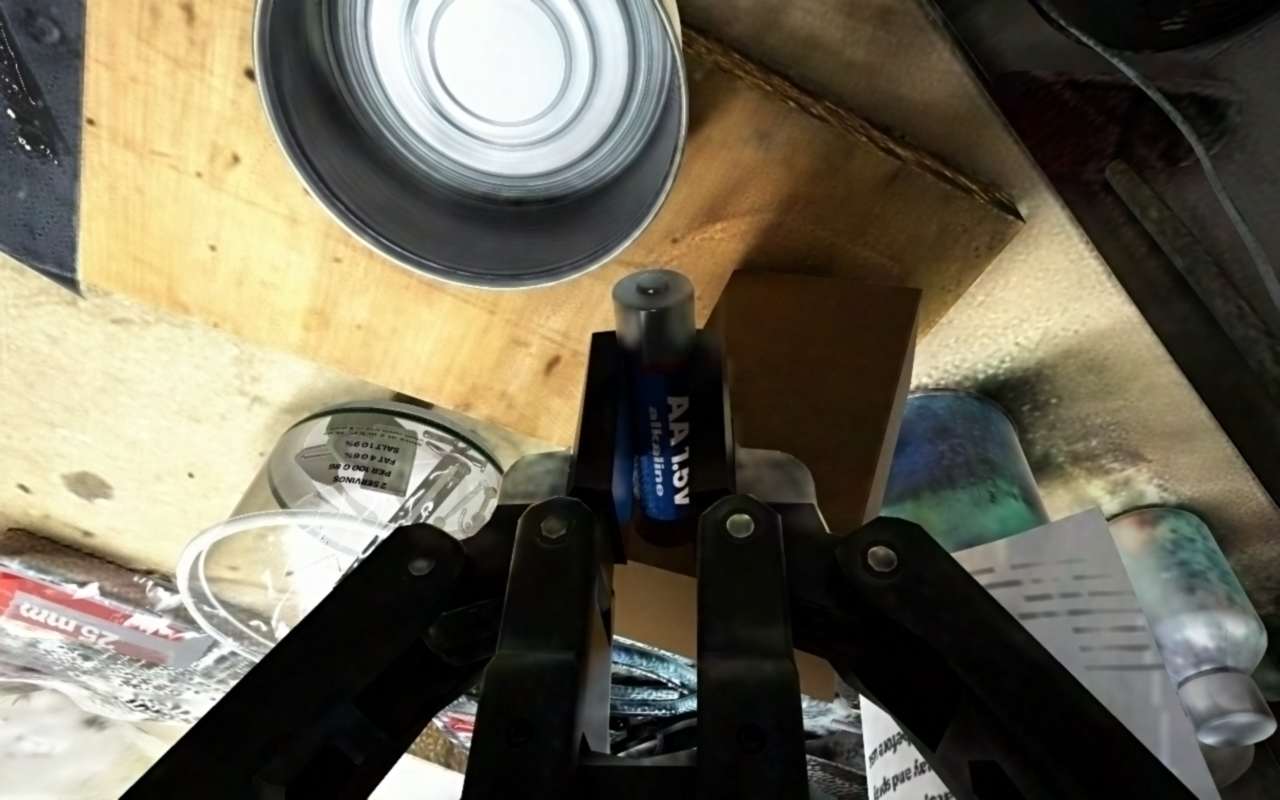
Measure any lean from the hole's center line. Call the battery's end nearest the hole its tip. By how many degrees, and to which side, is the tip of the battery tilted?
5° to the left
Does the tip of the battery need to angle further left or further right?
Further right
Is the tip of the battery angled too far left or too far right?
Too far left
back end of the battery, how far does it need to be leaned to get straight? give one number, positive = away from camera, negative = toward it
-7°
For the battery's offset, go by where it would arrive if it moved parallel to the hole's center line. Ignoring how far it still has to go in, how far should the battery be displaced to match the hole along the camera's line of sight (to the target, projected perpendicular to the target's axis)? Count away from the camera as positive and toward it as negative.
-1.8 mm
